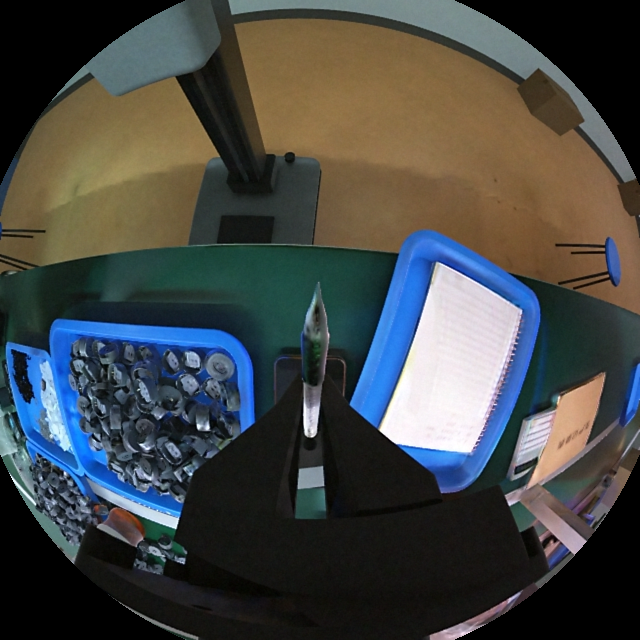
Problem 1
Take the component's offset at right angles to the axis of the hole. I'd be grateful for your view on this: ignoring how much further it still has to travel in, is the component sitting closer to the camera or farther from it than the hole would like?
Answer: farther

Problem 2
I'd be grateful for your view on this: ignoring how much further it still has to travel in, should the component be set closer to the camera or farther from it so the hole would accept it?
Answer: closer

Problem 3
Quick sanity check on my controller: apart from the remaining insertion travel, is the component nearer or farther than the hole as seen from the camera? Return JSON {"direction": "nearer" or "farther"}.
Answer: {"direction": "farther"}

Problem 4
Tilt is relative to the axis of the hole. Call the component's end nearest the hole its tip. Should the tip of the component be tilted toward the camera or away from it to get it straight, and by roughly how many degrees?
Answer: Toward the camera, 11°
